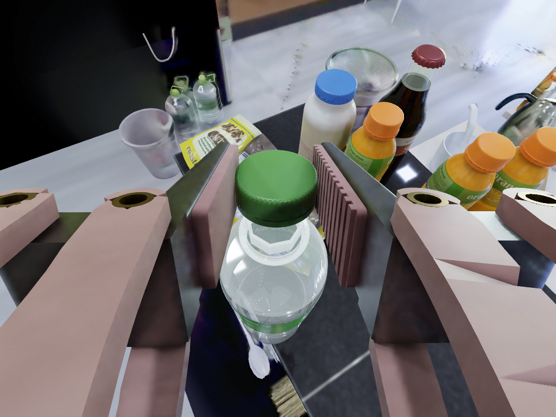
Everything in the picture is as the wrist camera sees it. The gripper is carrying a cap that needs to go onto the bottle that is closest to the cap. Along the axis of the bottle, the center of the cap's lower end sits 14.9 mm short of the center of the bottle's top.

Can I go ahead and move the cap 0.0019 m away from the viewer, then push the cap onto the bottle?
No. That move goes the wrong way. Swing the cap's rear end 15° toward the viewer, pivoting on its lower end. Move the cap 0.0019 m toward the viewer. Then push it straight on.
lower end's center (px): (275, 197)
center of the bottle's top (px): (274, 220)
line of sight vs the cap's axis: 46°
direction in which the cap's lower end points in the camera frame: [-0.02, 0.70, 0.72]
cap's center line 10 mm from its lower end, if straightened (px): (276, 181)
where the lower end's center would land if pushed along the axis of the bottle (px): (275, 216)
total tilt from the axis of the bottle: 15°
